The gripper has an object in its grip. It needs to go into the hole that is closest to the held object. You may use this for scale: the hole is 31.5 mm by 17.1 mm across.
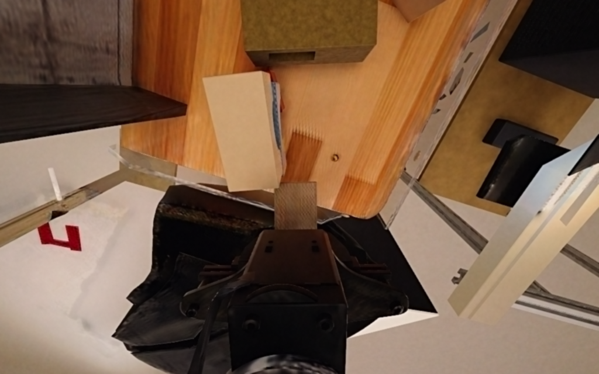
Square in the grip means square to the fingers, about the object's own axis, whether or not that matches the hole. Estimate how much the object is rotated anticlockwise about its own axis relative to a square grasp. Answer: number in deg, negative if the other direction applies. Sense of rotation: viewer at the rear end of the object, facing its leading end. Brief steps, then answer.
Across its leading end, its midline runs from (275, 182) to (315, 181)
Square in the fingers, that would run from (275, 182) to (315, 181)
So it's rolled about 0°
Final answer: 0
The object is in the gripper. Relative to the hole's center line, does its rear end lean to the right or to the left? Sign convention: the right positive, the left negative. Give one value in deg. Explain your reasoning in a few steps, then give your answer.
Leading end at (295, 181)
30 mm back along its center line: (296, 223)
If it were straight, that would be at (297, 222)
The difference has a component of 0.8 px to the left
At about 1.38 px/mm, that's 0.8 / 1.38 = 0.6 mm
Its rear end leans asin(0.6 / 30) = 1° that way, so its leading end points to the right
Final answer: -1
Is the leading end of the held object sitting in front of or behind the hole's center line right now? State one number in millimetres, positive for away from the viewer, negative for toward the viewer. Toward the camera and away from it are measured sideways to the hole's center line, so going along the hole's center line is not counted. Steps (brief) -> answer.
Leading end at (295, 181), hole at (291, 57)
Gap along the axis ≈ 83.1 mm
Pushed straight in, it lands at (290, 53)
Its miss has a component of 3.5 px toward the viewer
Scale that way ≈ 0.53 px/mm
Offset = 3.5 / 0.53 = 6.6 mm
Final answer: -6.6
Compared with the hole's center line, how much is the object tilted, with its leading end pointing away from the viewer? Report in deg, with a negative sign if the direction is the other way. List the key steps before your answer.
If it were straight, the object would be seen about 101° from end-on
It's seen about 91° from end-on
Its rear end leans 101 - 91 = 10° toward the viewer, so its leading end points away from the viewer
Final answer: +10
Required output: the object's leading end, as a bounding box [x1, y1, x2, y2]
[273, 181, 316, 182]
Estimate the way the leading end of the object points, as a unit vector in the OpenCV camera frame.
[-0.02, -1.00, -0.04]
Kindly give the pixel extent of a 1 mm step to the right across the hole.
1.5
